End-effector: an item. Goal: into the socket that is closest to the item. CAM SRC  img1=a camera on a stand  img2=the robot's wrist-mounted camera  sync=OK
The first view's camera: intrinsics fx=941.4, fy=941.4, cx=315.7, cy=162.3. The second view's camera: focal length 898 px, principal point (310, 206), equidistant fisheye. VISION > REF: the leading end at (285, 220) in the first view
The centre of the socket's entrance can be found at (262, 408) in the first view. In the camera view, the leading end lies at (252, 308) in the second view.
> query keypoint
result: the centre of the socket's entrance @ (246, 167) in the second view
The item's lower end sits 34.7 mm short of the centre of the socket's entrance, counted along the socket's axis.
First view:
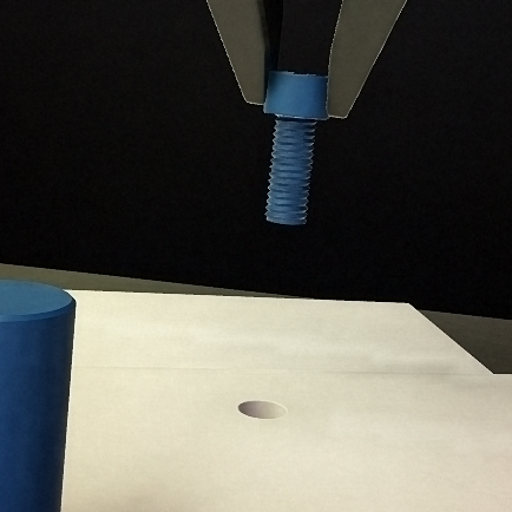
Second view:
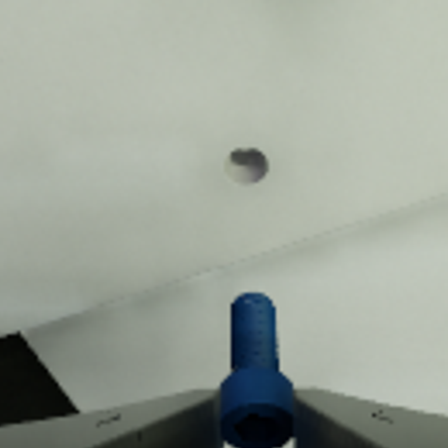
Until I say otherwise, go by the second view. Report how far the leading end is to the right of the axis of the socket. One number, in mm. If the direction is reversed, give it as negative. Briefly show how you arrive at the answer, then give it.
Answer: Leading end at (252, 308), socket at (246, 167)
Gap along the axis ≈ 34.7 mm
Pushed straight in, it lands at (247, 198)
Its miss has a component of 0.6 px right
Scale that way ≈ 4.8 px/mm
Offset = 0.6 / 4.8 = 0.1 mm
Final answer: 0.1

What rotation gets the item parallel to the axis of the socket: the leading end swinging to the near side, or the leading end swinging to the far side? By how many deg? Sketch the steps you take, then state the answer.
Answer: Leading end at (252, 308)
20 mm back along its center line: (256, 390)
If it were straight, that would be at (257, 389)
The difference has a component of 0.7 px to the far side
At about 4.13 px/mm, that's 0.7 / 4.13 = 0.2 mm
Its tail end leans asin(0.2 / 20) = 1° that way, so its leading end points to the near side
Final answer: 1° to the far side

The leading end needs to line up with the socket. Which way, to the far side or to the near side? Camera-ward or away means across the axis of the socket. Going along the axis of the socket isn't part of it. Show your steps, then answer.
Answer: The second view: leading end at (252, 308), socket at (246, 167)
The first view: leading end at (285, 220), socket at (262, 408)
Let g be the gap along the axis, d the offset away from the second view's camera, and s the offset to the right in the second view
s ≈ 0.1 mm
In the second view it looks 25.5 mm out along the axis: 0.54 g + 0.84 d = 25.5
In the first view it looks 35.2 mm out along the axis: 0.93 g + 0.35 d + 0.04 s = 35.2
Solving: g = 34.9 mm, d = 8.0 mm
Final answer: near side

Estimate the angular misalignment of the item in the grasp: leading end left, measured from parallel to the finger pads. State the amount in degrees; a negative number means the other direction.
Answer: 2
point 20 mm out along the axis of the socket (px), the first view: (272, 305)
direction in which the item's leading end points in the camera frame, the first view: [-0.11, 0.99, 0.10]
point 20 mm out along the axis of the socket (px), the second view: (248, 224)
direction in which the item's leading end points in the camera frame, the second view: [-0.07, -0.59, 0.81]
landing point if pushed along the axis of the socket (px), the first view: (268, 394)
